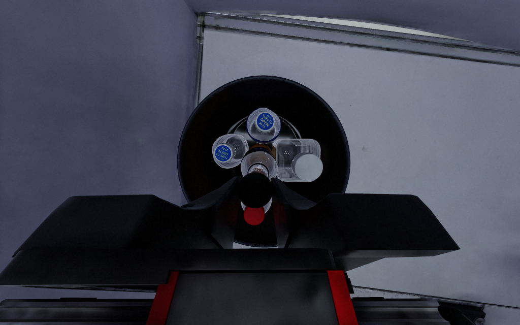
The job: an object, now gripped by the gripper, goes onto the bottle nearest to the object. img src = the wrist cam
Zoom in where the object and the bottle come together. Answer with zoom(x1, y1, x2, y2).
zoom(210, 130, 310, 230)
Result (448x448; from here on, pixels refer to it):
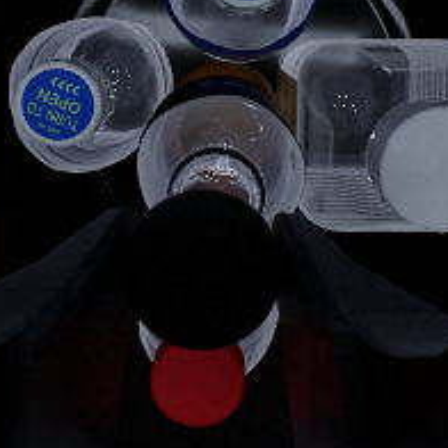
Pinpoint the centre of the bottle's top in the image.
(214, 204)
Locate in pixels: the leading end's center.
(203, 263)
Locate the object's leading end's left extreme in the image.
(128, 263)
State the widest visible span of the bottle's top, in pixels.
83
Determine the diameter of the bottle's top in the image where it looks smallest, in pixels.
80
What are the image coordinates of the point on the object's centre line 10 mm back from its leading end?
(202, 269)
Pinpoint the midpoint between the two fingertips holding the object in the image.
(203, 202)
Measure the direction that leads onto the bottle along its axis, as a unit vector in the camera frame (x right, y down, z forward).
[0.03, -0.15, 0.99]
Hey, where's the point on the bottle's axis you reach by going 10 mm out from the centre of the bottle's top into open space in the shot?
(212, 212)
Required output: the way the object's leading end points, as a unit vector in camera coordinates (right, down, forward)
[0.00, 0.06, 1.00]
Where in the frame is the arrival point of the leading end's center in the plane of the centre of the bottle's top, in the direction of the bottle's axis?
(217, 190)
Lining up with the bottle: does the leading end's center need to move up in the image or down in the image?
Down
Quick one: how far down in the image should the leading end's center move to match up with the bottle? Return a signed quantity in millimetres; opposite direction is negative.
4.4
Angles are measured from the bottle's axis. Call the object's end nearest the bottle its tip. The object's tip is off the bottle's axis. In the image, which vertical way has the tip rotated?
Down
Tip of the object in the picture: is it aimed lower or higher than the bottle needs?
lower
